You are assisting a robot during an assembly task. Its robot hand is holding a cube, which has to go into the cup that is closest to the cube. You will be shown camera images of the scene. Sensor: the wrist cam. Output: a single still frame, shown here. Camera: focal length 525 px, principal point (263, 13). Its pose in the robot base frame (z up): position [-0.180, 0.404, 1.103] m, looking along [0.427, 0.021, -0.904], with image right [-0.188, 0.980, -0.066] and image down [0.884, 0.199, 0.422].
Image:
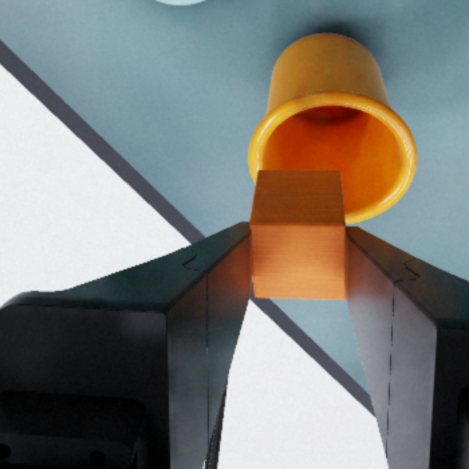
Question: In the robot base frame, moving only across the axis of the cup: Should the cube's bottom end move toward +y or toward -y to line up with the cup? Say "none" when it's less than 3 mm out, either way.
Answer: +y
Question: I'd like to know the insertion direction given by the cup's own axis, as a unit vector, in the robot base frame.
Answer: [0.00, 0.00, -1.00]
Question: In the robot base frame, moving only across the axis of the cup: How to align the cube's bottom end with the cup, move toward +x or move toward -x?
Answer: +x
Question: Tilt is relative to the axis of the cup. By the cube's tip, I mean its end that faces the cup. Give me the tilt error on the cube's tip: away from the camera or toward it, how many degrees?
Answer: Away from the camera, 8°
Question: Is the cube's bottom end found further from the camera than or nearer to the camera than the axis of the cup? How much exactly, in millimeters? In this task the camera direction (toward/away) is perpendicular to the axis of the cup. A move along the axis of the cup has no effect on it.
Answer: nearer, 4.9 mm
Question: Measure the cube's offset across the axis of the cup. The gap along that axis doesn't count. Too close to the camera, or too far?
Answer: Too close.
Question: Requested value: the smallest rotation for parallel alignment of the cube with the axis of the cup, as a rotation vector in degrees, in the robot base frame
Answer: [-3, 7, 0]
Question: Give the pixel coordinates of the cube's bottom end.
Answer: (300, 203)
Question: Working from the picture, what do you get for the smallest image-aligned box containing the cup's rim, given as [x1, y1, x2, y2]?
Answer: [261, 106, 404, 218]
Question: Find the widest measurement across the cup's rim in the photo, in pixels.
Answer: 144 px
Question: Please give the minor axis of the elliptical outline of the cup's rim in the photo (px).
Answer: 112 px
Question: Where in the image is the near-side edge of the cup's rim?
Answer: (330, 105)
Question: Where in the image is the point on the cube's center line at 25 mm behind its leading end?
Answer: (298, 263)
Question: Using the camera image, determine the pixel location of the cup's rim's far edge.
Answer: (332, 218)
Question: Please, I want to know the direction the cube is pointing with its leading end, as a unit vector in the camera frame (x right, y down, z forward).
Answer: [0.09, -0.30, 0.95]
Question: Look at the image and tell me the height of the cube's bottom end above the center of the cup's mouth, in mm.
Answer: 22.8 mm
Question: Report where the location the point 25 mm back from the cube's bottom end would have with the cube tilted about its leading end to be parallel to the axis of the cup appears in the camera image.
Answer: (300, 272)
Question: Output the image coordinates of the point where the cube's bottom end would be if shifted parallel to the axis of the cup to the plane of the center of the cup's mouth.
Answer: (300, 155)
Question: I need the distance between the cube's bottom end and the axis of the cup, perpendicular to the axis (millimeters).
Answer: 12.0 mm
